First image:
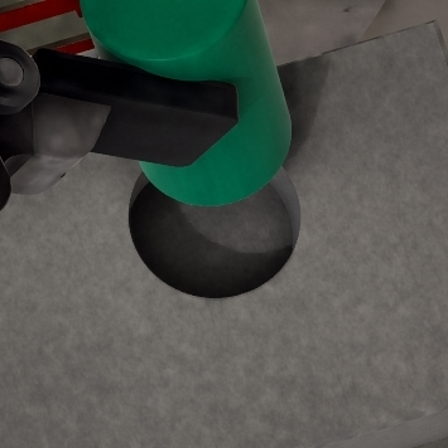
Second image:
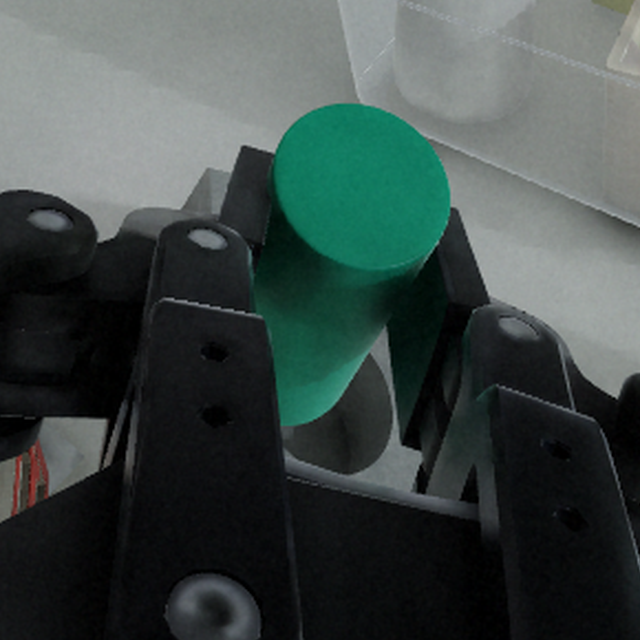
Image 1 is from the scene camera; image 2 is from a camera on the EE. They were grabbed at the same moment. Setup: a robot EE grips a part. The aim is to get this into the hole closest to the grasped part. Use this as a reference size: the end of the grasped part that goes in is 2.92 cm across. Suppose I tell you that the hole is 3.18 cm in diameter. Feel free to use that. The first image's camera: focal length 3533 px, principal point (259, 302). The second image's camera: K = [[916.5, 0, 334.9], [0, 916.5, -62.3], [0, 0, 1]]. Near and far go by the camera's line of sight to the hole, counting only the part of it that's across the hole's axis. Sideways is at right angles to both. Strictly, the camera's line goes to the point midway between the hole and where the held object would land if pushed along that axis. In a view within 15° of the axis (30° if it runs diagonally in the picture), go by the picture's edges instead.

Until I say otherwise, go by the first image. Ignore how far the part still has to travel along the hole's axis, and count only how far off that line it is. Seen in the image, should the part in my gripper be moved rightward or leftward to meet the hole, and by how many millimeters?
Rightward, 0.6 mm
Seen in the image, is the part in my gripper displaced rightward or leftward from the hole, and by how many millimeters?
Leftward, 0.6 mm
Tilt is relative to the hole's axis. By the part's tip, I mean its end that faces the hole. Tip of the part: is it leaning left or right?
Right.
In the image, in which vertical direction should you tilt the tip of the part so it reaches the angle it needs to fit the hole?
Up
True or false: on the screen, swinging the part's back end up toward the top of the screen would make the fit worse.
True
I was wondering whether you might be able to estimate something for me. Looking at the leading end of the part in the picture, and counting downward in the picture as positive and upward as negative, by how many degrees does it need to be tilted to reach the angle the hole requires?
-11°
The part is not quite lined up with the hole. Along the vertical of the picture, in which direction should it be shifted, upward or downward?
Downward
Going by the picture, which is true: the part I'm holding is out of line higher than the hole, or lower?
higher
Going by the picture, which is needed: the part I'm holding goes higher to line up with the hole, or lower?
lower
